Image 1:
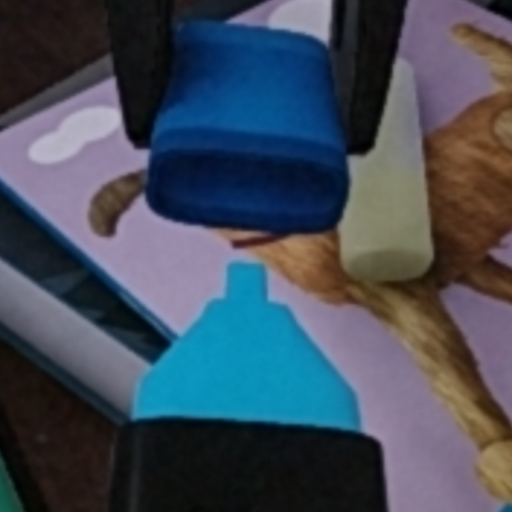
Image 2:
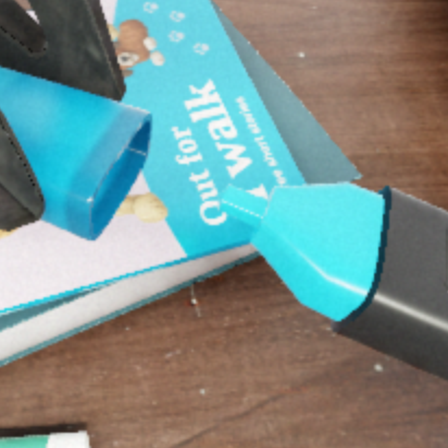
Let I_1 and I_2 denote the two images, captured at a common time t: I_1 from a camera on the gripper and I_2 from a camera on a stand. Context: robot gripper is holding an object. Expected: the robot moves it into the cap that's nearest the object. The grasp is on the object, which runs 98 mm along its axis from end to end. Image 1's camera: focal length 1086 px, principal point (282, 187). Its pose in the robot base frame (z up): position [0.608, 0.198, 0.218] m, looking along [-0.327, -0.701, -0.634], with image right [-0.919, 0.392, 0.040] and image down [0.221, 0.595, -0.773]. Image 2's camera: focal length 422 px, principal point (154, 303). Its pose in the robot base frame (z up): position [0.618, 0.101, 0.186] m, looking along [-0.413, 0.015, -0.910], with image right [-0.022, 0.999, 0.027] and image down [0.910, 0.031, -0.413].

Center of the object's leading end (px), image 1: (246, 263)
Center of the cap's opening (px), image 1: (247, 193)
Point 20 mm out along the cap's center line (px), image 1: (246, 304)
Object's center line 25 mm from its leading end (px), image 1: (246, 453)
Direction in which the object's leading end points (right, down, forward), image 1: [-0.03, -0.72, 0.69]
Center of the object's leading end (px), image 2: (218, 194)
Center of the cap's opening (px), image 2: (123, 176)
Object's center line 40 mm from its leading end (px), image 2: (443, 292)
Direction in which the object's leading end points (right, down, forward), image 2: [-0.91, -0.41, 0.03]
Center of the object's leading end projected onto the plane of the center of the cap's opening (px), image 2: (121, 159)
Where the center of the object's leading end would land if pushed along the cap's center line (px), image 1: (246, 167)
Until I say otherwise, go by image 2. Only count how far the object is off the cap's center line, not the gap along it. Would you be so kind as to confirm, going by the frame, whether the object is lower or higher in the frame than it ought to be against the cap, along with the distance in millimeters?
Higher, 2.6 mm
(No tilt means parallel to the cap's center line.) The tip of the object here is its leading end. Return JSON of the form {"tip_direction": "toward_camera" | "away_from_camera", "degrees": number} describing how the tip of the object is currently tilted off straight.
{"tip_direction": "toward_camera", "degrees": 5}
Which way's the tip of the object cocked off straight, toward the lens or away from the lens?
Toward
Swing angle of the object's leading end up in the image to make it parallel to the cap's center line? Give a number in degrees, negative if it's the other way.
-3
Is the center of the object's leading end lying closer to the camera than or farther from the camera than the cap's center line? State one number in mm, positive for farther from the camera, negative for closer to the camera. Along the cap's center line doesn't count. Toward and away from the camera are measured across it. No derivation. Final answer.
-3.6
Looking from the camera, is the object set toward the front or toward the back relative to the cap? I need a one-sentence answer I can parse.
It is set toward the front.
